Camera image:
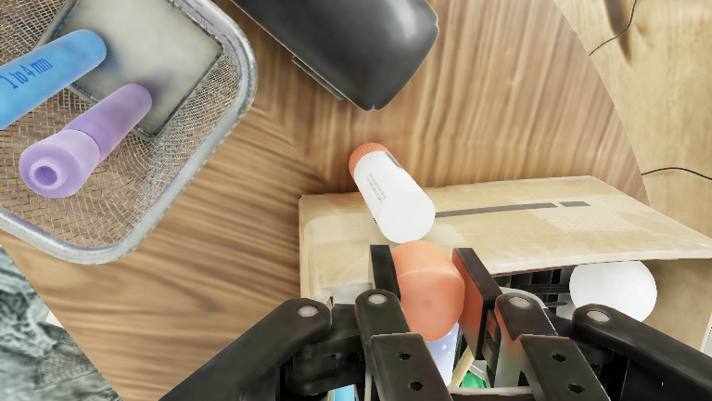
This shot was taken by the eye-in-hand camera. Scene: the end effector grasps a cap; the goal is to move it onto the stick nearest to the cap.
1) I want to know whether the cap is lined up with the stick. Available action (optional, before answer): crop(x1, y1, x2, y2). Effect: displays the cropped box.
crop(280, 120, 480, 320)
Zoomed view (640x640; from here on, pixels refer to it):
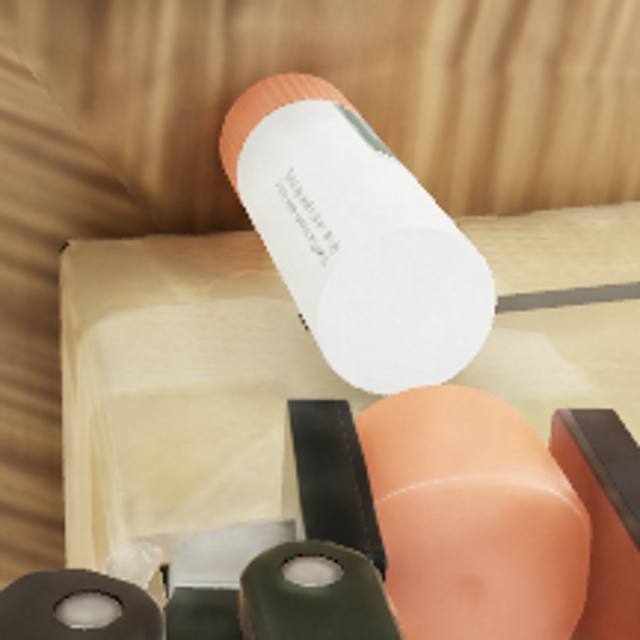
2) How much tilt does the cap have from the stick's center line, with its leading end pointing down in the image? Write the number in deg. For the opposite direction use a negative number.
9
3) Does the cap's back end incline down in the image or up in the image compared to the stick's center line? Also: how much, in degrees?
9° up
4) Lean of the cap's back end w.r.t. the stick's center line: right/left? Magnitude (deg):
10° left
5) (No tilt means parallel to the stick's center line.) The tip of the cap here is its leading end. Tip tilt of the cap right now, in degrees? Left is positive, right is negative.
-10°
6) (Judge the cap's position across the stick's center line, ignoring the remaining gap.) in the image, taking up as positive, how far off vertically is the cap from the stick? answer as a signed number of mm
-5 mm
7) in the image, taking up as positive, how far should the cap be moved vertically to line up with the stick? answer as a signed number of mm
+5 mm
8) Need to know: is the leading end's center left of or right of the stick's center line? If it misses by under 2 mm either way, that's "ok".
left
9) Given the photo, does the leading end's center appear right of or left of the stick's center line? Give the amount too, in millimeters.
8 mm left
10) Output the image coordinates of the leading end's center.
(437, 496)
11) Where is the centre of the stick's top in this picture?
(406, 313)
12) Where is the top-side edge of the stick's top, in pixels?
(410, 225)
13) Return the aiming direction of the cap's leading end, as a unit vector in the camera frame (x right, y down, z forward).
[-0.01, -0.23, 0.97]
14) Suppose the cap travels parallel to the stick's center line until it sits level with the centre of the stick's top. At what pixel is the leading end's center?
(353, 351)
